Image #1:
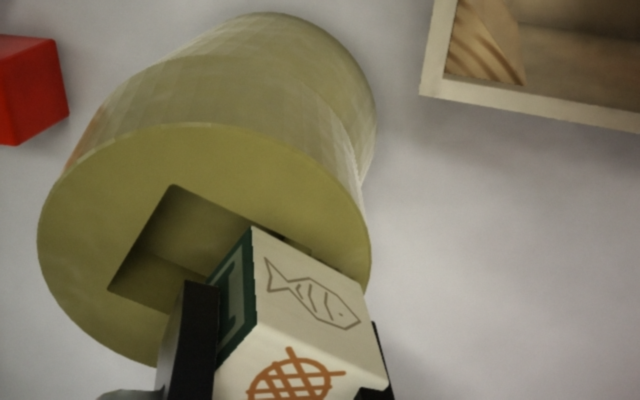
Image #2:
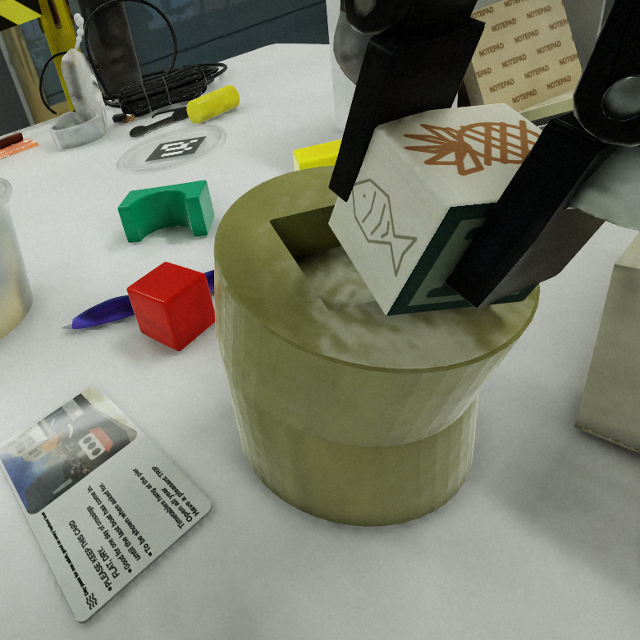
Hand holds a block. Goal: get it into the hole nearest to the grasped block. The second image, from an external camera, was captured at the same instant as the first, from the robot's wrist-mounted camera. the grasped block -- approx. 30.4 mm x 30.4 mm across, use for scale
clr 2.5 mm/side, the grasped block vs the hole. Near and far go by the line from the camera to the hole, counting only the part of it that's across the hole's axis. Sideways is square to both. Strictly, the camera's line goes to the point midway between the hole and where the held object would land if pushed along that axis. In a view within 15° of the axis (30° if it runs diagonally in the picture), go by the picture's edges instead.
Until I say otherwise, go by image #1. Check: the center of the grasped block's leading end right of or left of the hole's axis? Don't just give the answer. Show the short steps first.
Leading end at [268, 299], hole at [208, 270]
Gap along the axis ≈ 6.5 mm
Pushed straight in, it lands at [269, 280]
Its miss has a component of 61.9 px right
Scale that way ≈ 4.31 px/mm
Offset = 61.9 / 4.31 = 14.4 mm
Answer: right
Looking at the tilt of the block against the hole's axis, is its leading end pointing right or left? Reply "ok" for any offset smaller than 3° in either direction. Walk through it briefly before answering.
Leading end at [268, 299]
20 mm back along its center line: [273, 365]
If it were straight, that would be at [266, 370]
The difference has a component of 7.0 px right
At about 5.02 px/mm, that's 7.0 / 5.02 = 1.4 mm
Its tail end leans asin(1.4 / 20) = 4° that way, so its leading end points left
Answer: left
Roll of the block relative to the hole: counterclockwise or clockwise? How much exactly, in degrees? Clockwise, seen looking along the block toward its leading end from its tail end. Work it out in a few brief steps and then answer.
Across its leading end, its midline runs from [211, 271] to [321, 325]
Matched to the hole, that would run from [208, 275] to [324, 322]
So it's rolled about 5° clockwise
Answer: clockwise, 5°
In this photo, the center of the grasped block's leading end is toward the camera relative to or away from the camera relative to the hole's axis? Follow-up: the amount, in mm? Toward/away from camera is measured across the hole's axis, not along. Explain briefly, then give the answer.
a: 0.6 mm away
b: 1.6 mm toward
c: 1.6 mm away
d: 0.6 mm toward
Image #1: leading end at [268, 299], hole at [208, 270]
Image #2: leading end at [416, 259], hole at [360, 246]
Let g be the gap along the axis, d the offset away from image #1's camera, and s the offset to the right in image #1
s ≈ 14.3 mm
In image #1 it looks 4.7 mm out along the axis: 0.67 g + 0.74 d - 0.06 s = 4.7
In image #2 it looks -0.4 mm out along the axis: 0.74 g - 0.6 d - 0.3 s = -0.4
Solving: g = 6.5 mm, d = 1.6 mm
Answer: c
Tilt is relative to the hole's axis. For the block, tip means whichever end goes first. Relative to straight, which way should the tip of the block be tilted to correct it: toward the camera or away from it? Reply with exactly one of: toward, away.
toward
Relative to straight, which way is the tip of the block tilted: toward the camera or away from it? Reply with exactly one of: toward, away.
away
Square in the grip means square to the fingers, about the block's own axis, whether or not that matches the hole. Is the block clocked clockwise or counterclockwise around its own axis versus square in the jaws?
clockwise
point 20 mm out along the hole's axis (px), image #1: [197, 335]
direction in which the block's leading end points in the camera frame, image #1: [-0.12, -0.51, 0.85]
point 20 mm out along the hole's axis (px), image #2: [377, 185]
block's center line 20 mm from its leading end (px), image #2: [454, 192]
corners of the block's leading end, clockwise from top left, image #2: [326, 224], [441, 211], [524, 302], [385, 318]
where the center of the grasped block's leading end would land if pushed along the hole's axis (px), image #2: [408, 278]
